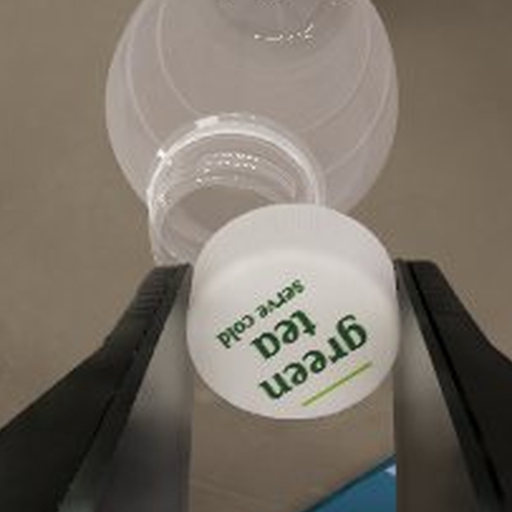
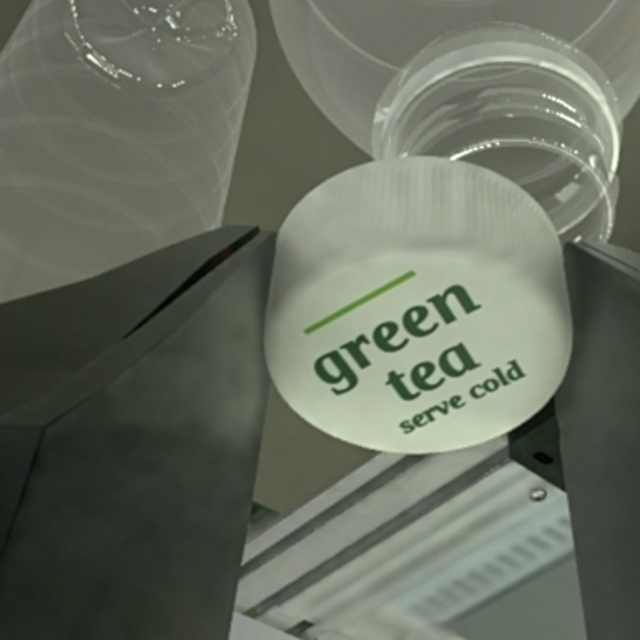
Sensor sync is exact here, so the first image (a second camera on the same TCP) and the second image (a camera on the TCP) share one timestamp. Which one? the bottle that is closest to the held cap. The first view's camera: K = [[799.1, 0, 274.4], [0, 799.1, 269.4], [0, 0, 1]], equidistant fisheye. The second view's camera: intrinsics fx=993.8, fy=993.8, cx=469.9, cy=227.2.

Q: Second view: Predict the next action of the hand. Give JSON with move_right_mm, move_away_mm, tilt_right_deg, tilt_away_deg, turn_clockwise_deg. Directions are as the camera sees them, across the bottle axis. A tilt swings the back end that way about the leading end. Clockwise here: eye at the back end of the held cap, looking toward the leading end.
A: {"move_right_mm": 10.4, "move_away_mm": 3.3, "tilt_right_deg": 1, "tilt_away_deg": 1, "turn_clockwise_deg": 0}
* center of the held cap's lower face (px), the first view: [293, 292]
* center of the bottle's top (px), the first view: [227, 245]
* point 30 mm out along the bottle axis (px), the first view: [207, 365]
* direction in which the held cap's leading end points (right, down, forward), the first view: [0.02, -0.55, 0.84]
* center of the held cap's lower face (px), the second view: [418, 274]
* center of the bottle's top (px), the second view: [509, 224]
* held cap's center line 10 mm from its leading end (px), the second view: [419, 342]
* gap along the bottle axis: 11 mm
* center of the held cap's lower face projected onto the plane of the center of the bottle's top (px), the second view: [416, 209]
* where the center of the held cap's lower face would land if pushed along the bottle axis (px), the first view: [294, 254]
